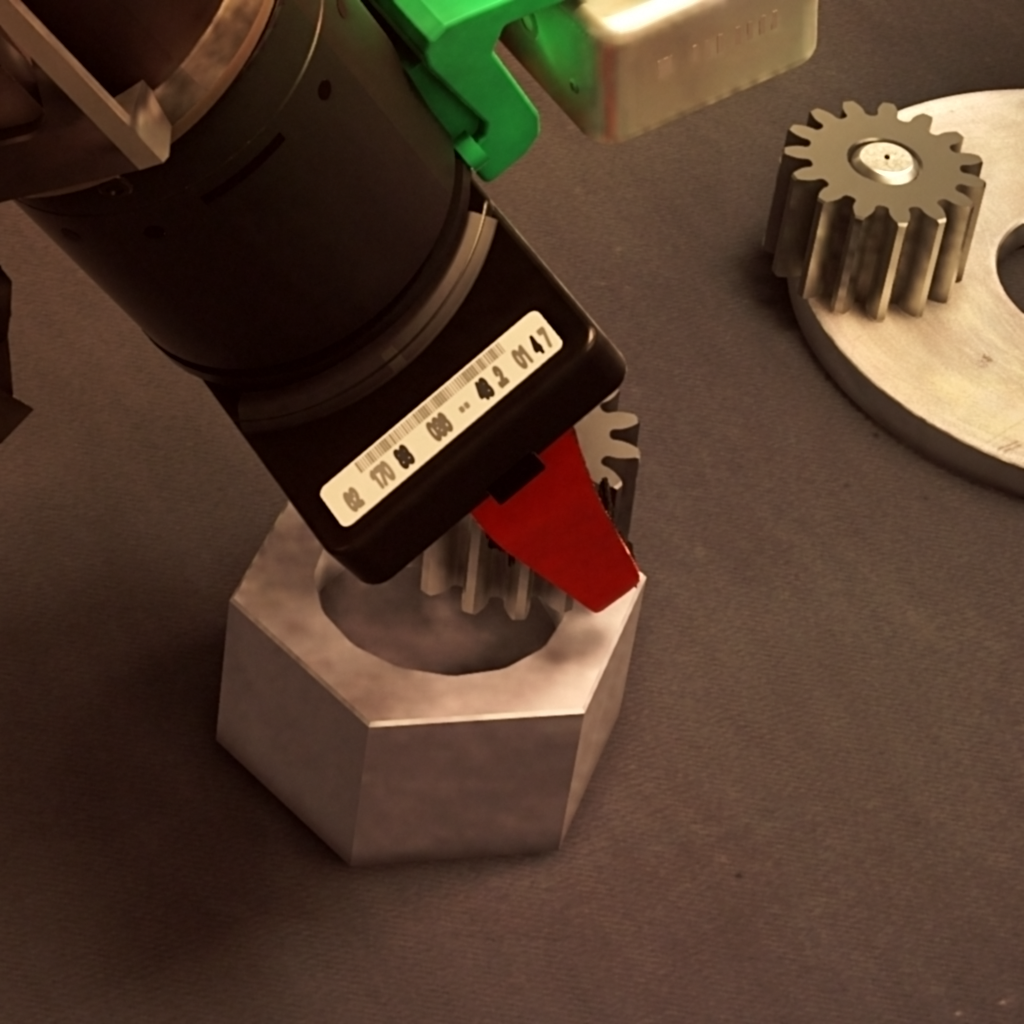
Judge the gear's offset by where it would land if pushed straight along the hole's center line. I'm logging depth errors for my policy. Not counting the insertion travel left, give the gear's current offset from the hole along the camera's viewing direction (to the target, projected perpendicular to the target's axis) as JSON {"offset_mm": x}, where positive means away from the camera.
{"offset_mm": 10}
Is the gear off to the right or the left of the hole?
It's off to the right.
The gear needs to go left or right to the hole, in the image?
Left
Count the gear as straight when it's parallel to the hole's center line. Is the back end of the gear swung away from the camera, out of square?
No
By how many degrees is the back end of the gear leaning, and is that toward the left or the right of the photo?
2°, toward the left.
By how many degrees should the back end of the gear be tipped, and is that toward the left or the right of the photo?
2°, toward the right.
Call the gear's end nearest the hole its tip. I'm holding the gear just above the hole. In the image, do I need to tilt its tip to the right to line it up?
No
